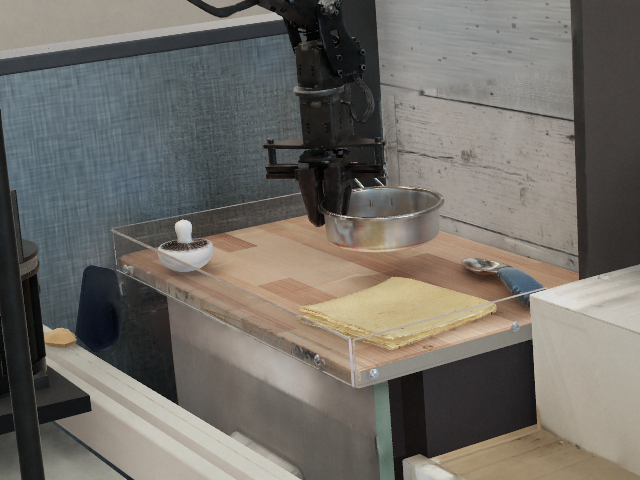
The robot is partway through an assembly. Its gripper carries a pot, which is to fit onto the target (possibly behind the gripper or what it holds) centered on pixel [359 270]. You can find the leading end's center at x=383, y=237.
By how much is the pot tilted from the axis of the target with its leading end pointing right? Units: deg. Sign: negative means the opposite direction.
-0.8

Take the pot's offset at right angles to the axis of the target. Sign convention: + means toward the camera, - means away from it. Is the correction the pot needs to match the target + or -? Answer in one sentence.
The correction is -.

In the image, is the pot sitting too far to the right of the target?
Yes

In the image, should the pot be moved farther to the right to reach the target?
No

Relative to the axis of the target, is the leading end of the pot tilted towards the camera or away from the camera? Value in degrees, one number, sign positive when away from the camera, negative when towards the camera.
1.3

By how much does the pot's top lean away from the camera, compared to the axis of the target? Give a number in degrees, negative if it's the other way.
-1.3
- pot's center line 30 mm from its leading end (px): x=381, y=200
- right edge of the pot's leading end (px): x=438, y=234
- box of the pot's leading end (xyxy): [328, 222, 438, 253]
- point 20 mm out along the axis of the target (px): x=358, y=246
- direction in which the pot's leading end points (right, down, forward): [0.06, 0.96, 0.28]
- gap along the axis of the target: 31.8 mm
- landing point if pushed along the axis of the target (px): x=385, y=276
